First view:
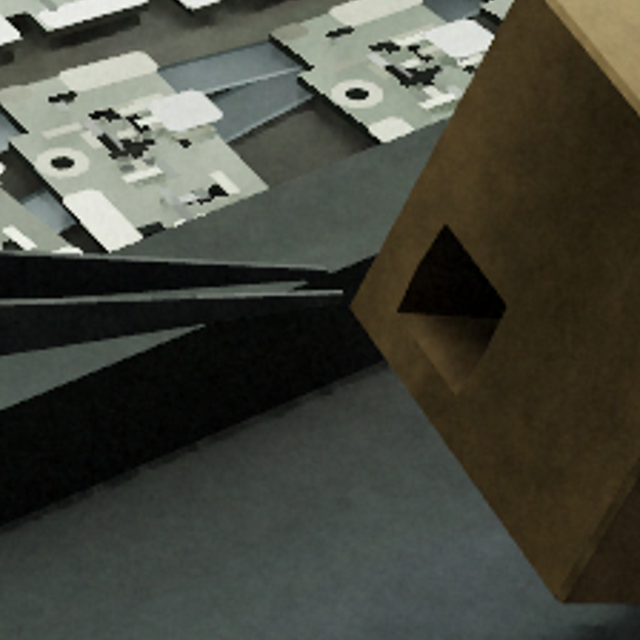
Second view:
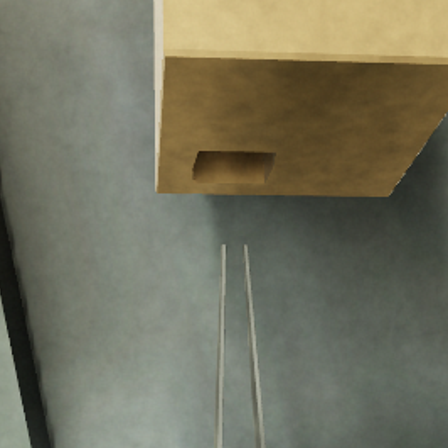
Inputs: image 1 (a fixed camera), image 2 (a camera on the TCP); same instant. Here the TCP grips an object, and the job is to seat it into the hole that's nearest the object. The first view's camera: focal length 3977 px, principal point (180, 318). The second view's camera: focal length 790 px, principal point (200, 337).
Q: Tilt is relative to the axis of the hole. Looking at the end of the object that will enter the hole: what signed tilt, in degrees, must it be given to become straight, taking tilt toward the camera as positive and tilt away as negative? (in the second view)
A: -7°

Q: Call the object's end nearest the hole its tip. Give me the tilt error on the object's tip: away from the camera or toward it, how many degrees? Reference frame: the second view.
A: Toward the camera, 7°

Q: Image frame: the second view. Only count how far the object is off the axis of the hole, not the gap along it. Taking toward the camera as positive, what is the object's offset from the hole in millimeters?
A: 1.5 mm
